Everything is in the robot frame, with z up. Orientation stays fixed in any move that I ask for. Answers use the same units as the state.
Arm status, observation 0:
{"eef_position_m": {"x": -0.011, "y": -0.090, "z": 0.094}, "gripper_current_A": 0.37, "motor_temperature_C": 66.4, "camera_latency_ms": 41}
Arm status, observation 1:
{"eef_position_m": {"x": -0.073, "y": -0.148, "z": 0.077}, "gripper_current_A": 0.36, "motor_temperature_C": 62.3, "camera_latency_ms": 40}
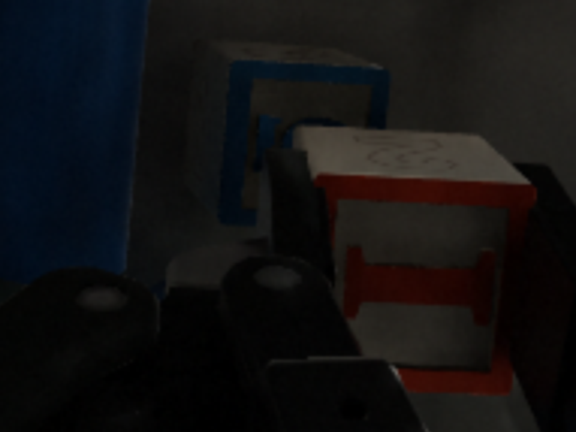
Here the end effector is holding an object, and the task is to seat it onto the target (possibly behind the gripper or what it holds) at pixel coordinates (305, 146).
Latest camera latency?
40 ms
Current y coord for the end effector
-0.148 m
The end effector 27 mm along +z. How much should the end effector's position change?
{"x": 0.000, "y": 0.000, "z": 0.027}
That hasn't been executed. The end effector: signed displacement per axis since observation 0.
{"x": -0.062, "y": -0.058, "z": -0.017}
